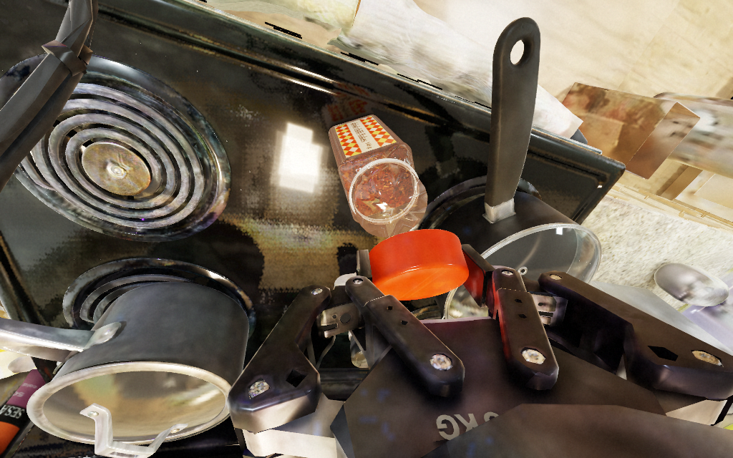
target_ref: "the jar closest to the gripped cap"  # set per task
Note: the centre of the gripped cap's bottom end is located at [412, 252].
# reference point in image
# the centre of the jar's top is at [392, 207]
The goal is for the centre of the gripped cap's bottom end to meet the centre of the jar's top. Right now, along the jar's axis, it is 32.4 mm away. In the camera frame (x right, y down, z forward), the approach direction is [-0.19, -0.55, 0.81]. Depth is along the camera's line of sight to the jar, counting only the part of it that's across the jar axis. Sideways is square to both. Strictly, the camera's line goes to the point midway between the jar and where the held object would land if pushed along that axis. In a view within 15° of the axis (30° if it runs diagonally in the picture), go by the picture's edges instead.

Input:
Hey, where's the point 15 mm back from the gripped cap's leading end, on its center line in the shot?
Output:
[417, 275]
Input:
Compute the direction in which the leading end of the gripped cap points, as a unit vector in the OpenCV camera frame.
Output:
[-0.10, -0.84, 0.53]
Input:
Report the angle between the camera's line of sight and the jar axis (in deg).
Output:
34
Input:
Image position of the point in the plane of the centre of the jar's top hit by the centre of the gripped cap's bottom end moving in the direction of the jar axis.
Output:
[398, 224]
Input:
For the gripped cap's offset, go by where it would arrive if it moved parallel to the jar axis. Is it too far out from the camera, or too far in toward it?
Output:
Too far out from the camera, 14.9 mm.
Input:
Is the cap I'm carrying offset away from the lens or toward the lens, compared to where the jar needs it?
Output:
It's offset away from the lens.
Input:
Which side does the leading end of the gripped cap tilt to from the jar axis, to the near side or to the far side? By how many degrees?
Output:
20° to the near side
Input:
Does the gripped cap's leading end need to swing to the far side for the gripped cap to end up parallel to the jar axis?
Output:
yes
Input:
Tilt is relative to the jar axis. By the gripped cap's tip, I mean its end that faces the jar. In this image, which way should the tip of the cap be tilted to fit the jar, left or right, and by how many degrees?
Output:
Left, 14 degrees
